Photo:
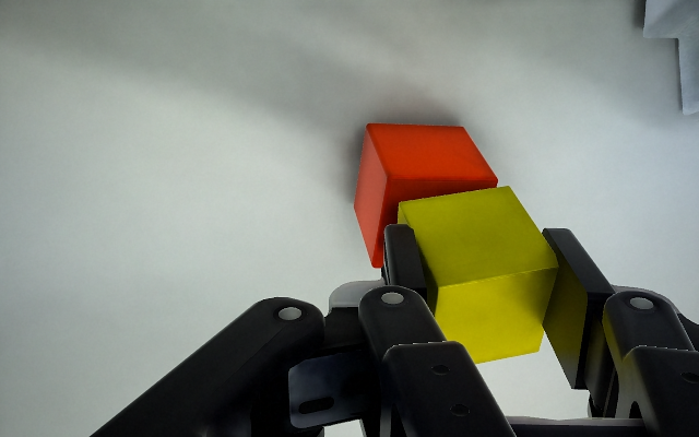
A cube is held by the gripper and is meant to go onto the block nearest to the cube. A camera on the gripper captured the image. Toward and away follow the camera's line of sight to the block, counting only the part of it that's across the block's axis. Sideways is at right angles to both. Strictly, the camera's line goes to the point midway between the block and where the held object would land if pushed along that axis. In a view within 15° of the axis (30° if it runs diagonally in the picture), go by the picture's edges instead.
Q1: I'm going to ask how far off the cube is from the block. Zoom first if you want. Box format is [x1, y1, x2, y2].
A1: [320, 147, 610, 437]
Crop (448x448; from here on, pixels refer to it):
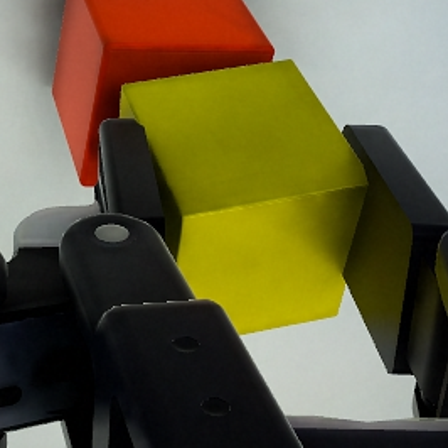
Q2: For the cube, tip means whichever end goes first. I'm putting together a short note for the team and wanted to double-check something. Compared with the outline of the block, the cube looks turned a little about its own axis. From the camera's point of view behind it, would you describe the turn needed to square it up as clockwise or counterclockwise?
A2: Clockwise
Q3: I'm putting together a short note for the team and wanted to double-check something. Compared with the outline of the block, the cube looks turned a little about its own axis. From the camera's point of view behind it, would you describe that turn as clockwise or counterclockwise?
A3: Counterclockwise
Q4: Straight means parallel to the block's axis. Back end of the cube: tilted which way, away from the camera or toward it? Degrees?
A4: Away from the camera, 6.1°
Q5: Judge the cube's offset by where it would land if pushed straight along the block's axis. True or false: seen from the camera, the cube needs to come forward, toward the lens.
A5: True
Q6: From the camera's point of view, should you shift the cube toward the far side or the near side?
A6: The near side
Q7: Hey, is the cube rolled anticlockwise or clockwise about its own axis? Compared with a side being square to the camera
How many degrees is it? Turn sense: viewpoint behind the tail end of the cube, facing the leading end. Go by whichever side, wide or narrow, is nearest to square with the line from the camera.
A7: 25.2° clockwise
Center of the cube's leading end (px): (198, 139)
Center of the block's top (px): (177, 121)
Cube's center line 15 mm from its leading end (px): (230, 201)
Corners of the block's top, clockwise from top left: (106, 46), (279, 48), (239, 188), (80, 191)
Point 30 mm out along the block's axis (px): (233, 239)
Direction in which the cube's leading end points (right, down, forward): [-0.23, -0.63, 0.74]
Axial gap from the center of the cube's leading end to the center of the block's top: 3.0 mm
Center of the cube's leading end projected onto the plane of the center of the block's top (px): (193, 129)
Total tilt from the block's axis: 6.1°
